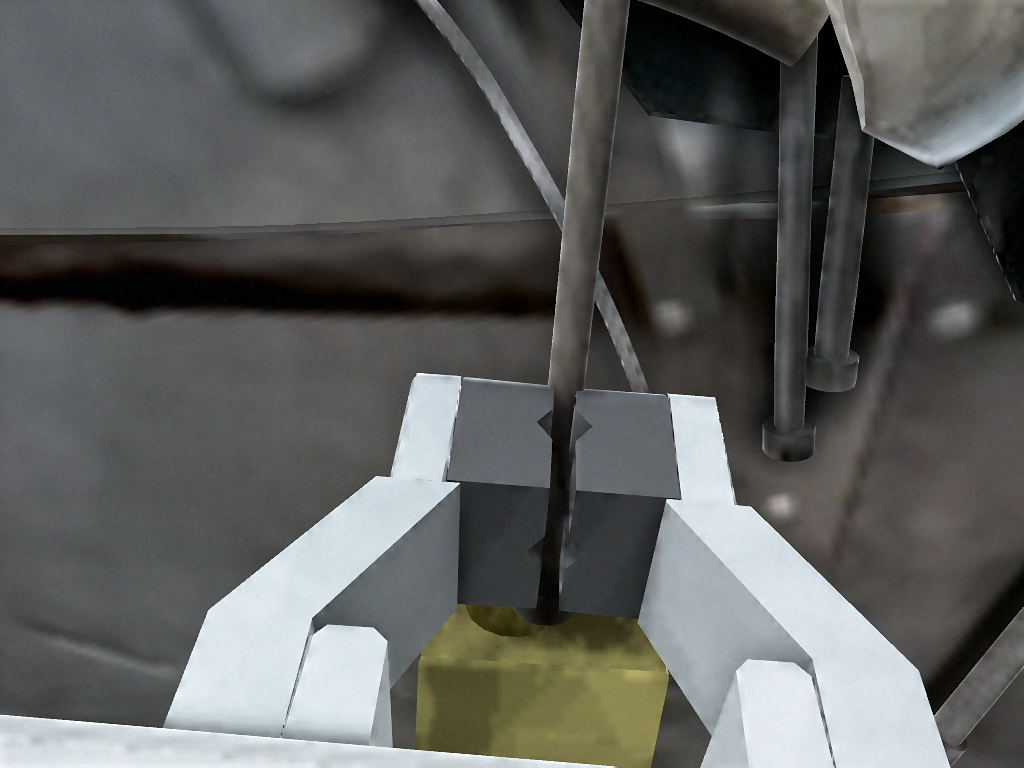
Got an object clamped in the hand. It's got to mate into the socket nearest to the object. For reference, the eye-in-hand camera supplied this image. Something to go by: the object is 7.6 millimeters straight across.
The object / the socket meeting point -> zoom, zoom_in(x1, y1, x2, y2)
zoom_in(370, 370, 720, 720)
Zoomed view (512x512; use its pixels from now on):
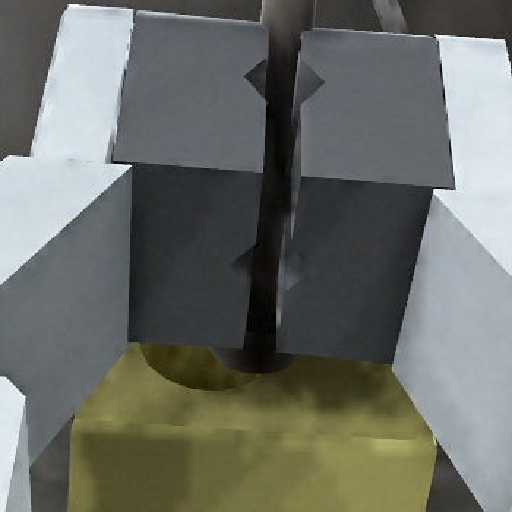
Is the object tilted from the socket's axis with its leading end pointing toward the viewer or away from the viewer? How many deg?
Away, 1°
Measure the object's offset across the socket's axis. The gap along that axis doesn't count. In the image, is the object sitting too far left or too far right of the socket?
Right
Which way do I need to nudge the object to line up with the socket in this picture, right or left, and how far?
Left, 3.8 mm
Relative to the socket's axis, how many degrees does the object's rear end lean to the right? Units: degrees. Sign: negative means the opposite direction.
0
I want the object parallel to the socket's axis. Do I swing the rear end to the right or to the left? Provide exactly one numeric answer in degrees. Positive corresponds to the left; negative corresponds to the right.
0
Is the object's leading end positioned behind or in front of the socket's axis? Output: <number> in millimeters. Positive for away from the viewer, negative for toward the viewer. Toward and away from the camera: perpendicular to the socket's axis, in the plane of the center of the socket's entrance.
-3.2
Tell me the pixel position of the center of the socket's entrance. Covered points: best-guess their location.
[206, 344]
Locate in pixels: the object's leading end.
[253, 341]
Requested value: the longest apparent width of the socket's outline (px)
135 px
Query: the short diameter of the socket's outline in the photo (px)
88 px
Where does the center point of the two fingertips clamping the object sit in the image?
[275, 77]
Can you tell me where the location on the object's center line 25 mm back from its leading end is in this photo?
[282, 74]
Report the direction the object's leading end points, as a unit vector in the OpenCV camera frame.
[-0.07, 0.88, 0.47]
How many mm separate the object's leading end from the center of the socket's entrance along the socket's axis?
3.6 mm
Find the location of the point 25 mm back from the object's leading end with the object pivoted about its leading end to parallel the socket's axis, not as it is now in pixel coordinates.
[285, 70]
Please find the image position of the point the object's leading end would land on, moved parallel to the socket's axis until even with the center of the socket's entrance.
[249, 375]
